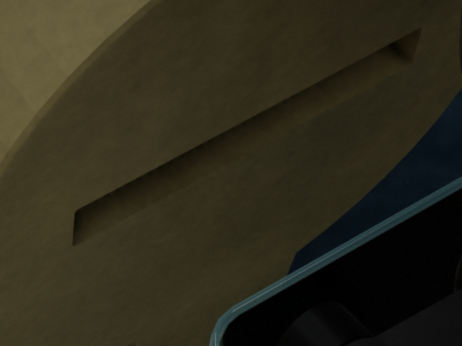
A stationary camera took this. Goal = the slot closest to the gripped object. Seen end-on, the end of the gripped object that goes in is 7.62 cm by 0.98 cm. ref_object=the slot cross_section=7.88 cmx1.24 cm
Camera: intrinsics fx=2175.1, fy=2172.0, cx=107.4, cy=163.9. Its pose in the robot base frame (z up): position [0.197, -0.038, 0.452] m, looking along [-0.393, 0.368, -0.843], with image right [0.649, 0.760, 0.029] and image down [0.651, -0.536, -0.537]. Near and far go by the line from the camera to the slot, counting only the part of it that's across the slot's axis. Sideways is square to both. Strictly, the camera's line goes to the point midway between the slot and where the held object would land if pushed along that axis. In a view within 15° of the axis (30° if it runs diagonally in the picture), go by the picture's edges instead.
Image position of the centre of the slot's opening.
(251, 134)
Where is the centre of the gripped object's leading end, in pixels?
(357, 246)
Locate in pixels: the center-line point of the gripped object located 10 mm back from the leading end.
(391, 285)
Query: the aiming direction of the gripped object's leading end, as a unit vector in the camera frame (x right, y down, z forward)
[-0.56, -0.70, 0.45]
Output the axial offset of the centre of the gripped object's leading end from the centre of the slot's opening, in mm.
27.4 mm
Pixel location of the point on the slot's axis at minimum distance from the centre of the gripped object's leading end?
(339, 241)
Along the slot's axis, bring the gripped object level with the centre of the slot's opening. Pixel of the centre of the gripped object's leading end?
(269, 140)
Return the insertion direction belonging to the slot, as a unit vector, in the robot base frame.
[-0.99, 0.12, 0.00]
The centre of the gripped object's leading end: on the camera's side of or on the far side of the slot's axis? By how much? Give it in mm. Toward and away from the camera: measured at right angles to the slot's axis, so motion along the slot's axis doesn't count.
Far side, 7.8 mm
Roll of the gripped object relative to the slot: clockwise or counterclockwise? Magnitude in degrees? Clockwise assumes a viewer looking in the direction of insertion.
Clockwise, 0.6°
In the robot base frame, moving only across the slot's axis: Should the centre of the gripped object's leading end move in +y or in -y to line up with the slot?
-y
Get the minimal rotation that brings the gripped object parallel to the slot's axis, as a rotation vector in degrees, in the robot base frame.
[0, 1, 0]
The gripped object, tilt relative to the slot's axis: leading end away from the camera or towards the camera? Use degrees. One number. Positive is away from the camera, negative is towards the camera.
+0.7
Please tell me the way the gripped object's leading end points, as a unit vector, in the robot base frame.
[-0.99, 0.11, -0.02]
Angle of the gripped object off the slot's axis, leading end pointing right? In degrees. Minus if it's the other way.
-0.7
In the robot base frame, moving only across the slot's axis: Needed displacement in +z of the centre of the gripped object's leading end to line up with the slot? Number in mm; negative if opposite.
+6.2
